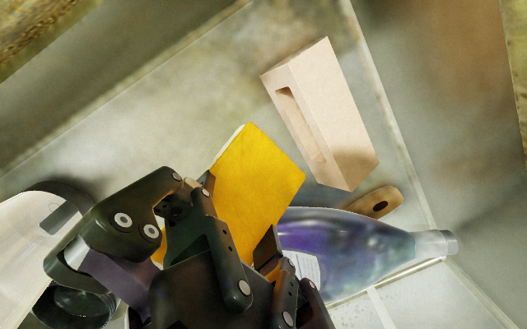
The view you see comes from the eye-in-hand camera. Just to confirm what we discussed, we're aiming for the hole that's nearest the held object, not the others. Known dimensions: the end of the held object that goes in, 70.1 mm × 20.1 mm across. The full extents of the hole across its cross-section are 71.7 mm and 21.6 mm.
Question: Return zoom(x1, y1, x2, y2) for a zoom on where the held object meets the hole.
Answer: zoom(170, 10, 380, 220)
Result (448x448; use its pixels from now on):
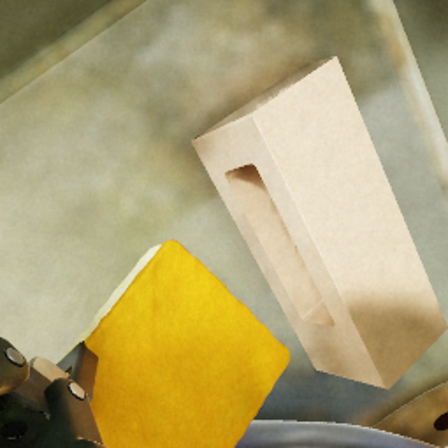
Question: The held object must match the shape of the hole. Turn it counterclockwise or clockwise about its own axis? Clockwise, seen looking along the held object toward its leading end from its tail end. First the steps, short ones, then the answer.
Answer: Across its leading end, its midline runs from x=167, y=239 to x=279, y=351
Matched to the hole, that would run from x=170, y=238 to x=275, y=351
So it's rolled about 5° counterclockwise
Answer: clockwise
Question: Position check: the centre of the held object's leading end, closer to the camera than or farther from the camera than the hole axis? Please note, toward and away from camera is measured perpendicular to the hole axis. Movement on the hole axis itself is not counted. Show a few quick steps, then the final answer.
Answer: Leading end at x=226, y=298, hole at x=280, y=250
Gap along the axis ≈ 25.6 mm
Pushed straight in, it lands at x=272, y=262
Its miss has a component of 14.0 px farther from the camera
Scale that way ≈ 1.26 px/mm
Offset = 14.0 / 1.26 = 11.1 mm
Answer: farther
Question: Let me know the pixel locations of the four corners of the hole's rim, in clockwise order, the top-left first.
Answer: x=222, y=171, x=253, y=162, x=337, y=326, x=302, y=321
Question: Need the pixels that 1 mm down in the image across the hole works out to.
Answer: 2.6
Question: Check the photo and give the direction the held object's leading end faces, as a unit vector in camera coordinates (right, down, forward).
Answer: [0.55, -0.77, 0.33]
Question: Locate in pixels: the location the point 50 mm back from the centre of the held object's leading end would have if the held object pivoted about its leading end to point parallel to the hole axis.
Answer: x=127, y=379
